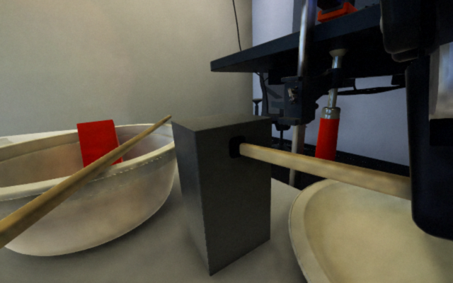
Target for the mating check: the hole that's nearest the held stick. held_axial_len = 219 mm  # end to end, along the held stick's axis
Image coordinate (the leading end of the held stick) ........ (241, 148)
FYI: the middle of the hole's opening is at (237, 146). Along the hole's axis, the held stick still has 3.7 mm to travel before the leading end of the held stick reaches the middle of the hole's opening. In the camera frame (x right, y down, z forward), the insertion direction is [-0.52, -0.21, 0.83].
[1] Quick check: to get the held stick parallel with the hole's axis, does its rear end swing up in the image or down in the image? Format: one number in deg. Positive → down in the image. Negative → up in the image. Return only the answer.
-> 7
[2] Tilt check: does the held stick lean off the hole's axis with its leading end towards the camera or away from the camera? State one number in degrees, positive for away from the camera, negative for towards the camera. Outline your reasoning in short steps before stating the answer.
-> If it were straight, the held stick would be seen about 39° from end-on
It's seen about 52° from end-on
Its rear end leans 52 - 39 = 13° away from the camera, so its leading end points towards the camera
=> -13
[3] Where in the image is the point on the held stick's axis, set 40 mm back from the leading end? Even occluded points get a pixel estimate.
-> (344, 173)
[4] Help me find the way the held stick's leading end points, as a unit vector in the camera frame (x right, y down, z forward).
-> [-0.71, -0.16, 0.69]
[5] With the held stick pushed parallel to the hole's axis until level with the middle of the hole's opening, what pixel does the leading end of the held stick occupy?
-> (237, 146)
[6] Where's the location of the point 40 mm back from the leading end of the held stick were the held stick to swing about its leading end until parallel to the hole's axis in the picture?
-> (329, 185)
